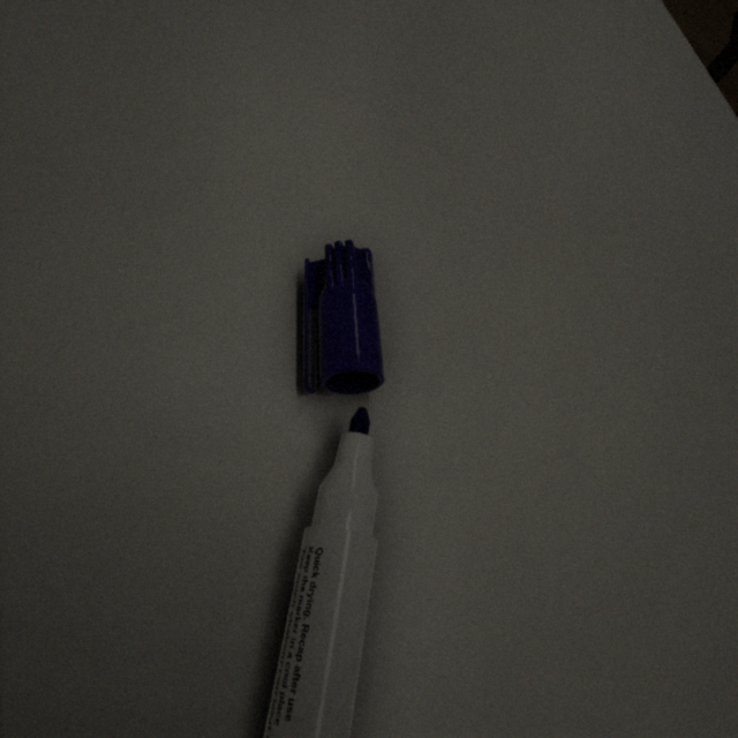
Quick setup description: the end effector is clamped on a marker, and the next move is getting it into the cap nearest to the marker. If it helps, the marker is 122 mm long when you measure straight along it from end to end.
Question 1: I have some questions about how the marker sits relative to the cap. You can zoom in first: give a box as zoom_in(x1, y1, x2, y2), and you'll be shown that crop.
zoom_in(240, 300, 450, 510)
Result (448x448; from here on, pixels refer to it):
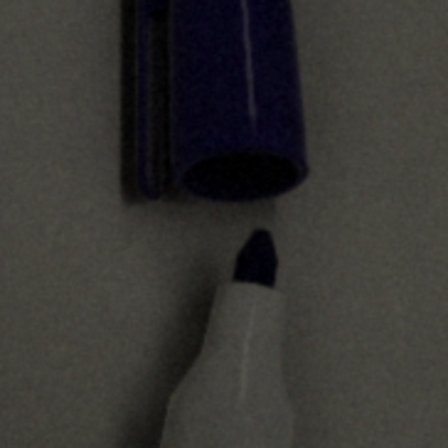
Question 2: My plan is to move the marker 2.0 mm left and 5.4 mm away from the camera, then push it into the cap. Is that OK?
Not yet. Swing the marker's back end 12° right, pivoting on its leading end. Then make that move, and slide it straight in.
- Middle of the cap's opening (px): (240, 177)
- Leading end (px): (262, 228)
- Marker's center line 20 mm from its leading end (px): (231, 414)
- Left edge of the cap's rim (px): (182, 180)
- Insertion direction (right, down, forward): [-0.07, -0.90, 0.43]
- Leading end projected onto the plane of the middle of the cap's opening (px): (257, 155)
